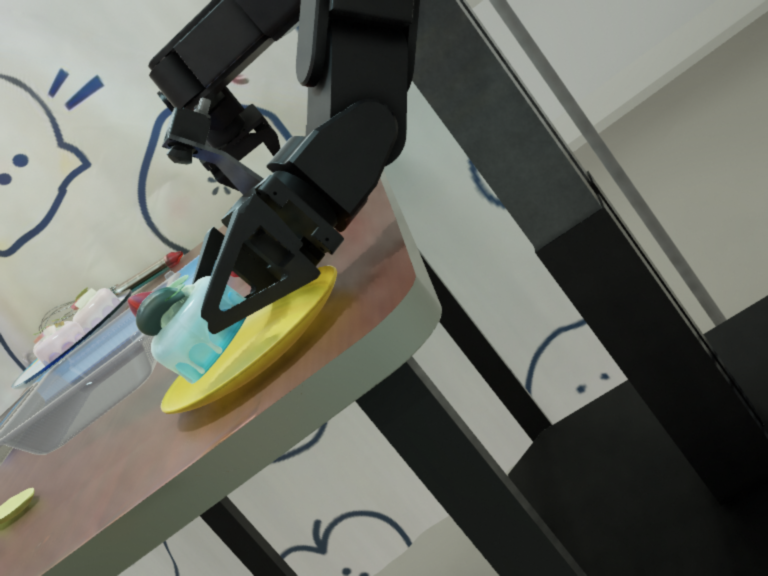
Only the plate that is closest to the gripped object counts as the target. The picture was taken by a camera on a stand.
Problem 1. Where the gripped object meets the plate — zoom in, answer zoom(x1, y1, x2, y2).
zoom(0, 176, 400, 576)
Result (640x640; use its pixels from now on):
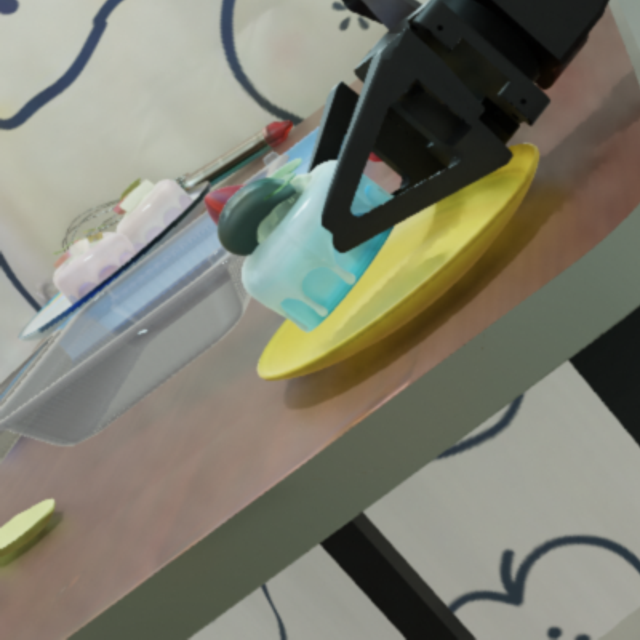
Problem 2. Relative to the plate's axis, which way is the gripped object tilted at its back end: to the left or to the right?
left
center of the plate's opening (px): [397, 255]
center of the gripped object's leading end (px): [353, 267]
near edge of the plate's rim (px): [422, 282]
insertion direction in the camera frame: [0.60, 0.76, 0.24]
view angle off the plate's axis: 79°
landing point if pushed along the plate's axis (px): [366, 282]
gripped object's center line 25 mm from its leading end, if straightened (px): [315, 222]
